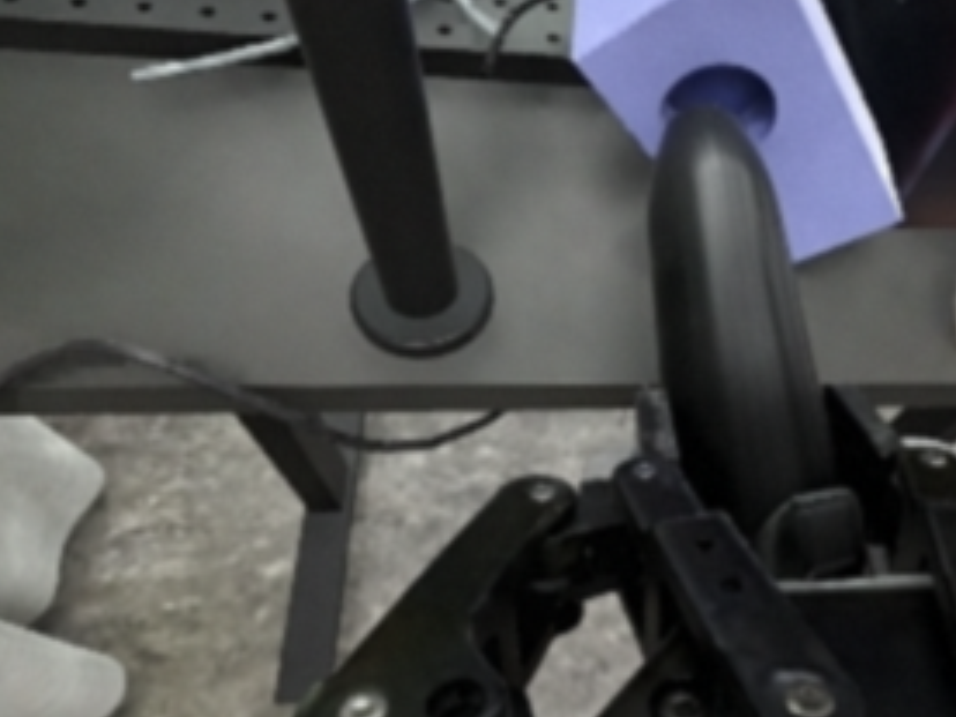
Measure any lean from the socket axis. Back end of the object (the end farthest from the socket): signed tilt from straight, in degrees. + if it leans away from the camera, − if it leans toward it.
2°
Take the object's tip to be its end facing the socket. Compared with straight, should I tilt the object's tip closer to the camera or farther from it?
Farther from the camera.
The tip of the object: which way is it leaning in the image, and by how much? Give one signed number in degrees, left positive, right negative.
3°
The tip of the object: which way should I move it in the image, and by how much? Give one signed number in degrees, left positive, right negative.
-3°
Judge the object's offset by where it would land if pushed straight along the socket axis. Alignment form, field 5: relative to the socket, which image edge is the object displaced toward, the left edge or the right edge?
Left edge
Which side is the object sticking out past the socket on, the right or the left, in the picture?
left
